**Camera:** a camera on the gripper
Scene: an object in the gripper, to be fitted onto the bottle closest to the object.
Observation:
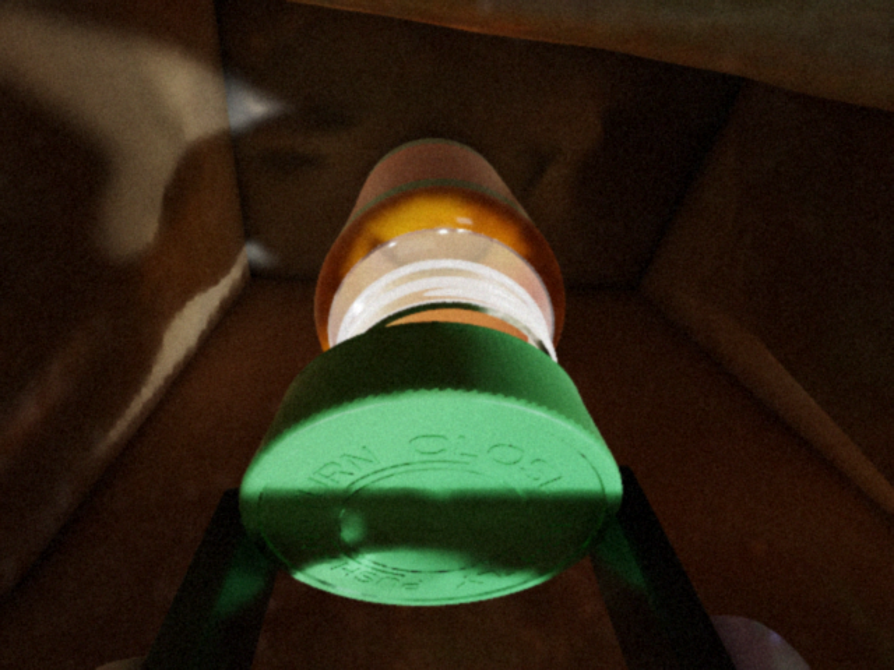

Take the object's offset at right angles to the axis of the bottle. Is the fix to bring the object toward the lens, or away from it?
Away from the lens, 2.9 mm.
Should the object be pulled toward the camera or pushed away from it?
pushed
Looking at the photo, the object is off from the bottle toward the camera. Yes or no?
Yes
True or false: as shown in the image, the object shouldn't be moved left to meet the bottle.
True
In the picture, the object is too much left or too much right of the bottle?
Too much left
